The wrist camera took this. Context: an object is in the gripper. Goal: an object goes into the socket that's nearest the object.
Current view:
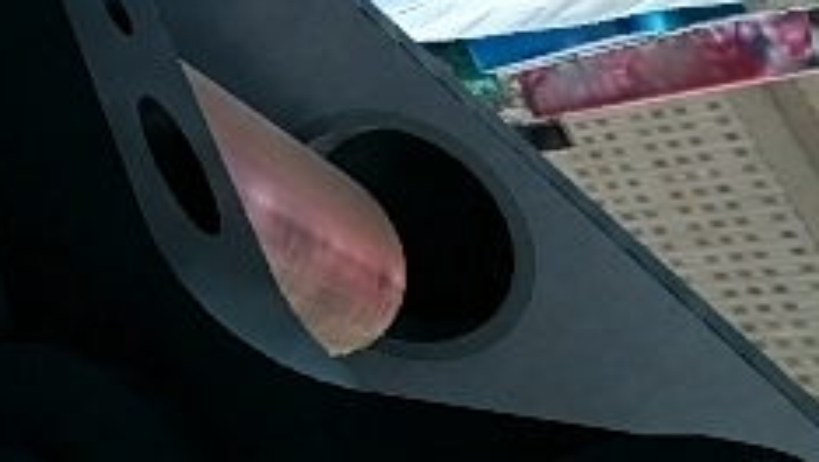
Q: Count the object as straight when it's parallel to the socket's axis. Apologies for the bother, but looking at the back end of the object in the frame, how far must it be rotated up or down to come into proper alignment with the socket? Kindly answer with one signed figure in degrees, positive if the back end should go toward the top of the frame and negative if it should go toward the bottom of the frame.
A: -14°
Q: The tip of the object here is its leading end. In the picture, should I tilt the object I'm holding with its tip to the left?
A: Yes
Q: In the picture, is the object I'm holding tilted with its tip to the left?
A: No
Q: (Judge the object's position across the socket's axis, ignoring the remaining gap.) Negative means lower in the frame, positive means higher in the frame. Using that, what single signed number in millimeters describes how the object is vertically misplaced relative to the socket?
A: -3.1 mm
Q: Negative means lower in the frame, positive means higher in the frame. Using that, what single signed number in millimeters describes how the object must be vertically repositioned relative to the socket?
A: +3.1 mm
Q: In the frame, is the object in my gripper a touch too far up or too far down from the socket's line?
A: down
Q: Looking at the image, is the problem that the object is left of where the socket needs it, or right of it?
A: It's left of it.
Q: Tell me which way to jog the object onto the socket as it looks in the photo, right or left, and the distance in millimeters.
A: Right, 9.1 millimeters
